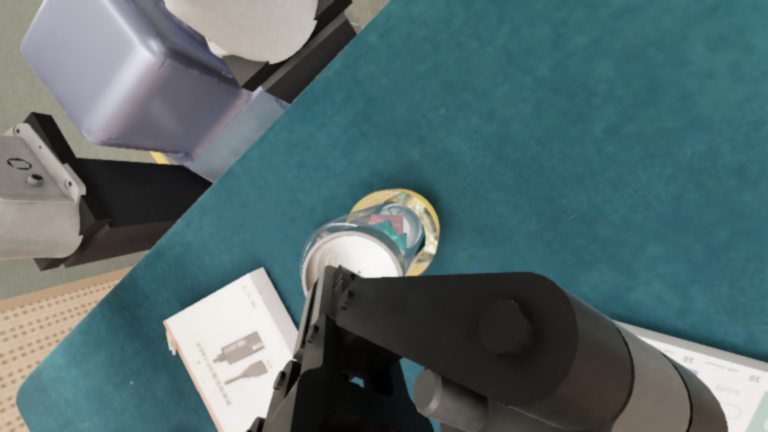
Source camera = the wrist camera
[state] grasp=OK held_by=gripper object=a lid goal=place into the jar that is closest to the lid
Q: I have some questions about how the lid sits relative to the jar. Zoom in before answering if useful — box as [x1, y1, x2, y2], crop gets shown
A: [280, 170, 490, 380]
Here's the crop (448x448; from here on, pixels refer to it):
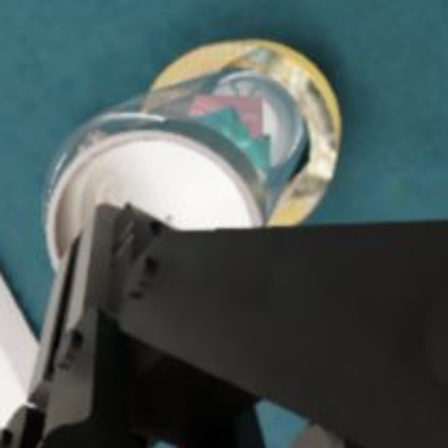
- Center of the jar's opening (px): [138, 217]
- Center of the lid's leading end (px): [176, 209]
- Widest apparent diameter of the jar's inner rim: 194 px
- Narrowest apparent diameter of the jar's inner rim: 173 px
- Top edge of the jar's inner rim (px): [137, 121]
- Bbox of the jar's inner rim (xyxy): [51, 121, 232, 309]
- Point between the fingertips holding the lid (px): [124, 269]
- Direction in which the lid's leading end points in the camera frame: [0.17, -0.15, 0.97]
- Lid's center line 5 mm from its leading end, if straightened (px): [170, 214]
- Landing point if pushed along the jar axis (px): [186, 198]

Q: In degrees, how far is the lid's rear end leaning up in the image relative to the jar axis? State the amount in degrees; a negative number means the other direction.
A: -2.2

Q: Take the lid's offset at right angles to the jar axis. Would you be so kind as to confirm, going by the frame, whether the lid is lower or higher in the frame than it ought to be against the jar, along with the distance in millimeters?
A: Higher, 6.3 mm
